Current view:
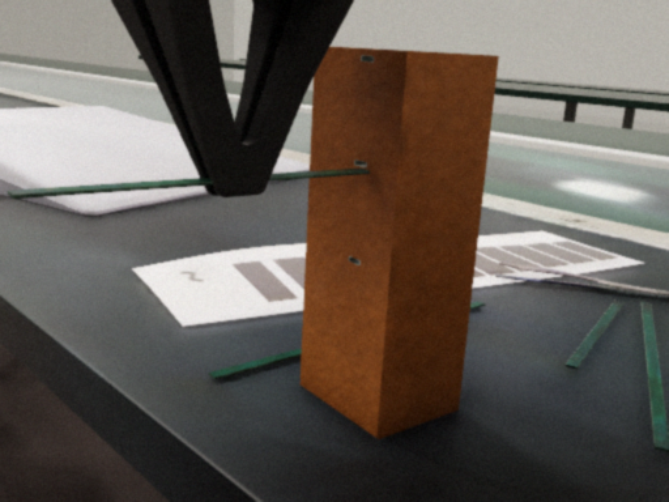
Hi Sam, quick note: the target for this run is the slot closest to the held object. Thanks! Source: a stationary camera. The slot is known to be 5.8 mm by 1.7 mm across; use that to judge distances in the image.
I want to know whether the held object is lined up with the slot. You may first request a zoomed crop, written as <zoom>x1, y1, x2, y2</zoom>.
<zoom>270, 80, 410, 220</zoom>
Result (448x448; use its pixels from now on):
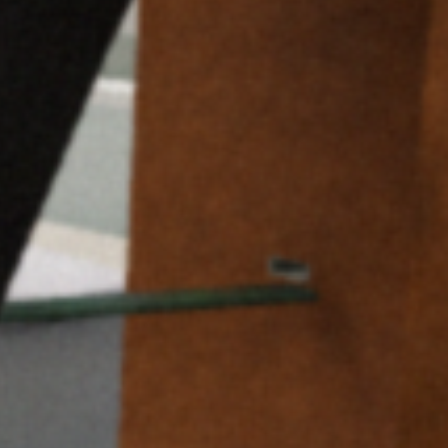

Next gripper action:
Roll the held object 2 degrees counterclockwise, as seen from its rear end. Shift the held object 2.4 mm toward the top of the picture and 2.7 mm to the far side. Then push it straight in.
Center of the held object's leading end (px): (303, 292)
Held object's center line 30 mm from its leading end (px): (57, 308)
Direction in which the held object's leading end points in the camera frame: [0.80, -0.12, 0.59]
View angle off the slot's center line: 51 degrees

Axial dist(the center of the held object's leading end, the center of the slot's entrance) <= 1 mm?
Yes
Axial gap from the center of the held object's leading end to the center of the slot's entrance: 0.6 mm
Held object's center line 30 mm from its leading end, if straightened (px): (58, 310)
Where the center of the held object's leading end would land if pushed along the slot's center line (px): (307, 291)
